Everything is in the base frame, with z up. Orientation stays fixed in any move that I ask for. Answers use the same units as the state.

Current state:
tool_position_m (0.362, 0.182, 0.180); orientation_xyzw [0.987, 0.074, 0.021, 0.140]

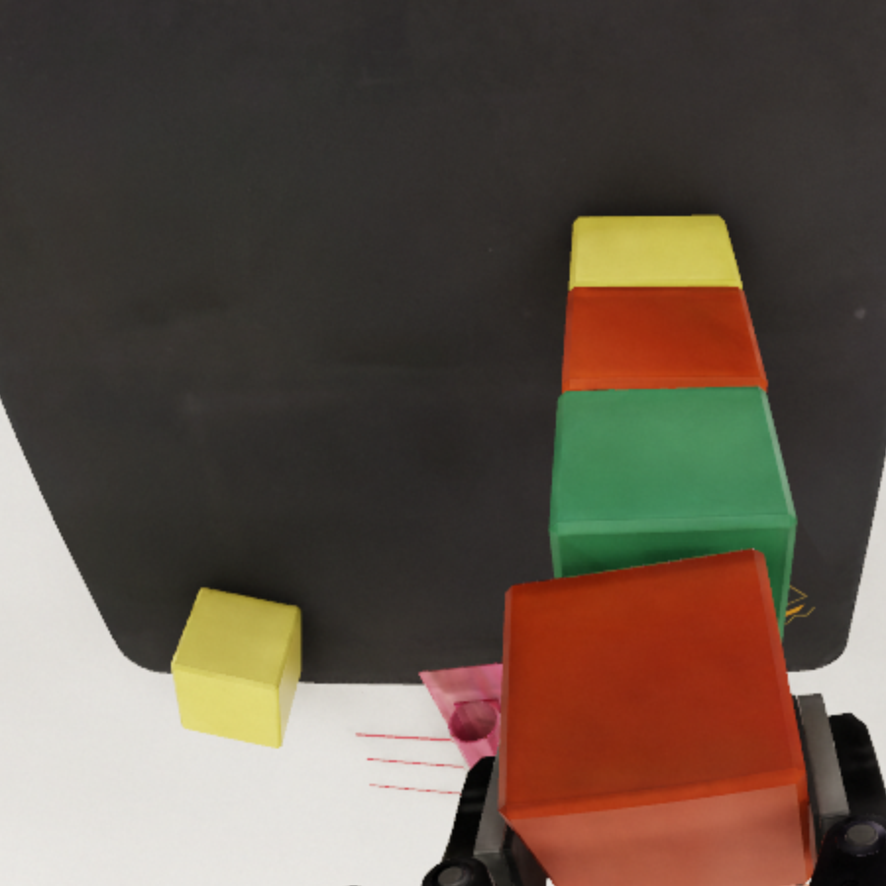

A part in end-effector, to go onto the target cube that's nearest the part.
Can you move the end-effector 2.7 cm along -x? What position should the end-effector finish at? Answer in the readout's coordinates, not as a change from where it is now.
(0.335, 0.182, 0.180)
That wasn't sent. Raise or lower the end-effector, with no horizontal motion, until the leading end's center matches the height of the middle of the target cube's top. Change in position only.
(0.000, 0.000, -0.007)
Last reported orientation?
[0.987, 0.074, 0.021, 0.140]
